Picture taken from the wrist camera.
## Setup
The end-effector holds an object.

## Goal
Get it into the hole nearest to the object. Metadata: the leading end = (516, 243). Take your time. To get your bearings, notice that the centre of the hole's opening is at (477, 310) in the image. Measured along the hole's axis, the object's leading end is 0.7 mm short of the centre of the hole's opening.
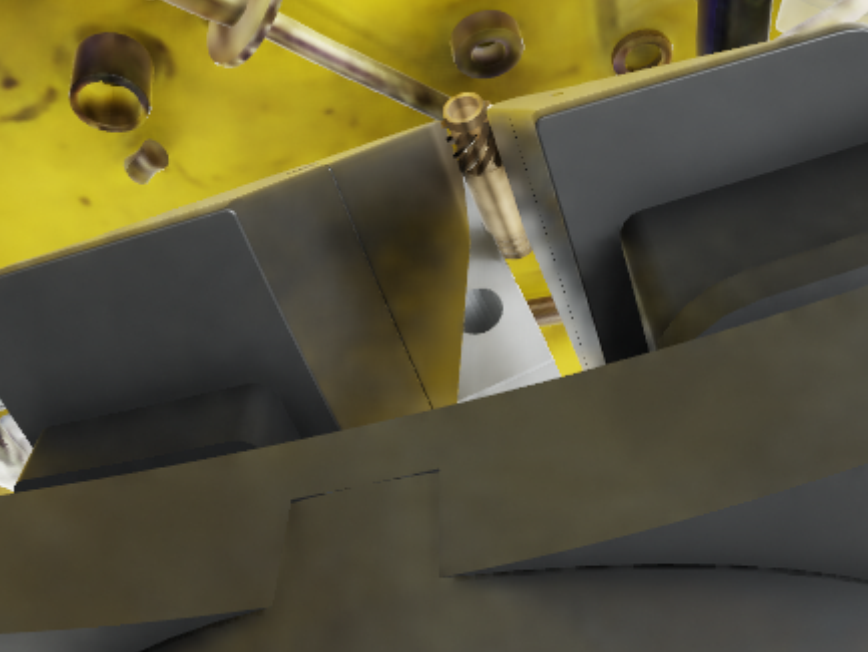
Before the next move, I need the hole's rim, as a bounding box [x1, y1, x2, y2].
[451, 288, 503, 334]

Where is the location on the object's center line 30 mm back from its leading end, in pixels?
(468, 121)

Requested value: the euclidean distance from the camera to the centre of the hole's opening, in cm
15.2 cm

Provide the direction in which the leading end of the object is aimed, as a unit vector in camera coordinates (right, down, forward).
[0.25, 0.65, 0.71]

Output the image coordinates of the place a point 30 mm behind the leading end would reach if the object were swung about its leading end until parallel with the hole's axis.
(472, 129)

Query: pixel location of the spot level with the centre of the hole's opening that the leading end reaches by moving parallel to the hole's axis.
(517, 245)

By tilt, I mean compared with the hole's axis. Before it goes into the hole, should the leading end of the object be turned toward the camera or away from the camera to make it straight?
away

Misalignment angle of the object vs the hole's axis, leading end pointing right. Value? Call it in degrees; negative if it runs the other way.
0

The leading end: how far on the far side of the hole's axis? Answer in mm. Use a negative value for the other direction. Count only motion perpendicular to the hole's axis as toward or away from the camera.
+9

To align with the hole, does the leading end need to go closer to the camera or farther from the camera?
closer

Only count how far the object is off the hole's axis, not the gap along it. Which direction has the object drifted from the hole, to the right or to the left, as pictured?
It has drifted to the right.
